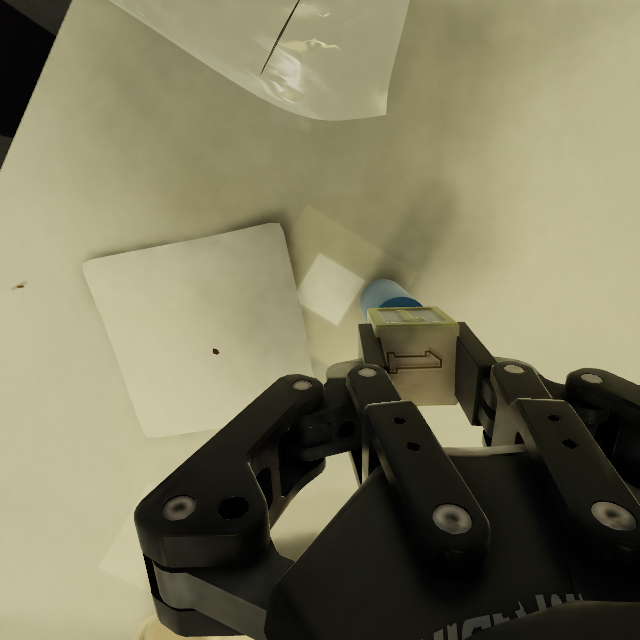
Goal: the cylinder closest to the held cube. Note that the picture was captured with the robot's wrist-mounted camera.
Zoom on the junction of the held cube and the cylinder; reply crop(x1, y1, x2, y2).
crop(310, 260, 470, 420)
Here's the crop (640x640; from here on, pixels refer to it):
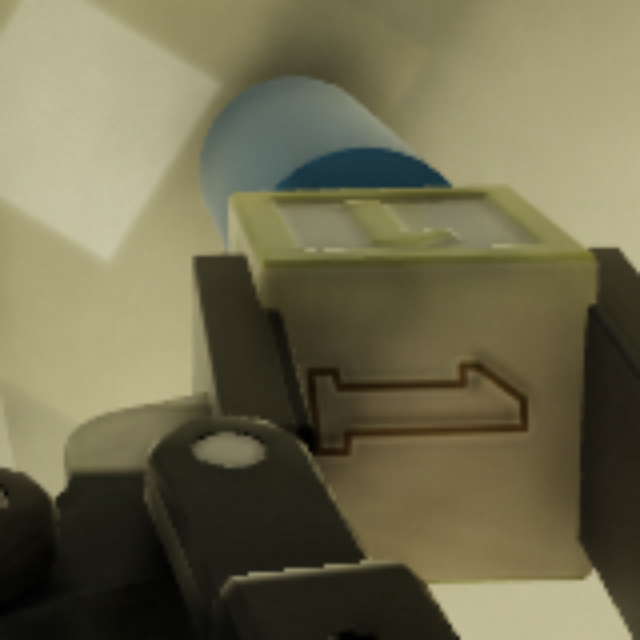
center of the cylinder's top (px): [362, 263]
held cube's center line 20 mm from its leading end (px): [409, 385]
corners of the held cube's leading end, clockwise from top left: [227, 191], [512, 178], [510, 463], [234, 475]
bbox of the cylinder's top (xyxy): [245, 147, 477, 375]
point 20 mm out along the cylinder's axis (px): [395, 308]
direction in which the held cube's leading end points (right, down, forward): [0.01, -0.21, 0.98]
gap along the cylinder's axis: 33.6 mm
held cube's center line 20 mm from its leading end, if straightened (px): [412, 391]
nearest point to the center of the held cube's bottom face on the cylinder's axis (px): [422, 344]
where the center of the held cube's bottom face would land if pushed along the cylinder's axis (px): [318, 251]
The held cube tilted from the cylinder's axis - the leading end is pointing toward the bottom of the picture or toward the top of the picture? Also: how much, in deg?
down, 2°
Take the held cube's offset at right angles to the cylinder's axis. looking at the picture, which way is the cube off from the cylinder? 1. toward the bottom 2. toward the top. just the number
2
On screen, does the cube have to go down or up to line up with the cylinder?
Down
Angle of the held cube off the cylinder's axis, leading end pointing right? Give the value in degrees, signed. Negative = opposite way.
1
